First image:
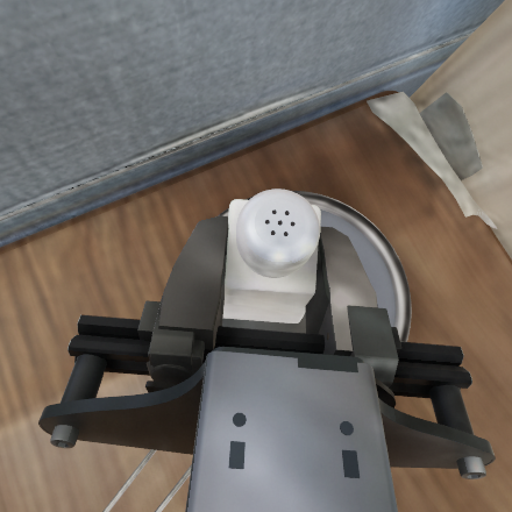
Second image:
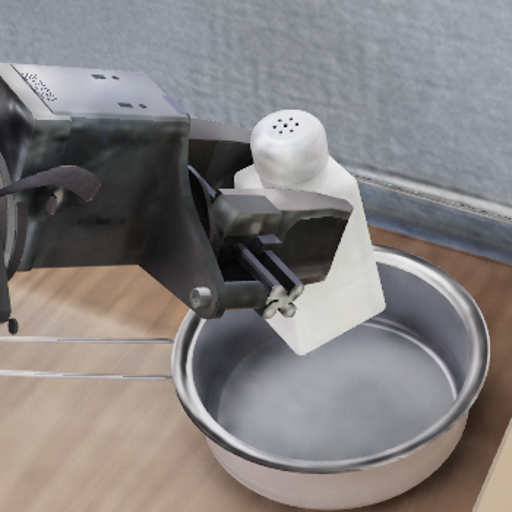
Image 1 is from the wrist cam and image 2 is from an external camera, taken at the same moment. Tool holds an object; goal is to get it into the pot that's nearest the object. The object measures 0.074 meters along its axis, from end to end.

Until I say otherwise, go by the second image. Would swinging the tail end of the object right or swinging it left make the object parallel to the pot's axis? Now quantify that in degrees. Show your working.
Bottom at (316, 305)
50 mm back along its center line: (296, 188)
If it were straight, that would be at (304, 186)
The difference has a component of 8.1 px left
At about 3.34 px/mm, that's 8.1 / 3.34 = 2.4 mm
Its tail end leans asin(2.4 / 50) = 3° that way, so its bottom points right
Answer: 3° right
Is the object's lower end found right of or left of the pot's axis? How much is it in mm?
3.2 mm left
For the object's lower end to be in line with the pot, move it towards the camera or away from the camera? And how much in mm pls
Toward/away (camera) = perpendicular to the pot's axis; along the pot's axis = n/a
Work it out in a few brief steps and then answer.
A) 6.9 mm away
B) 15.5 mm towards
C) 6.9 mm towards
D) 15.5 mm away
The second image: bottom at (316, 305), pot at (330, 346)
The first image: bottom at (262, 281), pot at (295, 296)
Let g be the gap along the axis, d the offset away from the second image's camera, and s the offset to the right in the second image
s ≈ -3.2 mm
In the second image it looks 13.7 mm out along the axis: 0.69 g + 0.72 d = 13.7
In the first image it looks -15.3 mm across the axis (right is positive): -1.0 d - 0.07 s = -15.3
Solving: g = 3.7 mm, d = 15.5 mm
Answer: B
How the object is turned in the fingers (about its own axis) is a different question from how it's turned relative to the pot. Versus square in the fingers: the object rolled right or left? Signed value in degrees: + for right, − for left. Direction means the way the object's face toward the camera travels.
0
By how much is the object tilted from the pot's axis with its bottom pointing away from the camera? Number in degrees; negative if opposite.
1
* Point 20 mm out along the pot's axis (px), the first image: (303, 285)
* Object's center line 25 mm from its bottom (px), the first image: (266, 267)
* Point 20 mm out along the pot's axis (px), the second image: (326, 301)
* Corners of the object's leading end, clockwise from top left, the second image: (245, 300), (331, 254), (388, 310), (299, 360)
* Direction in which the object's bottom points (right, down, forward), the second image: [0.10, 0.73, 0.68]
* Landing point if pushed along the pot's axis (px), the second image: (316, 313)
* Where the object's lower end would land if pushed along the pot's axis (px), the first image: (261, 283)
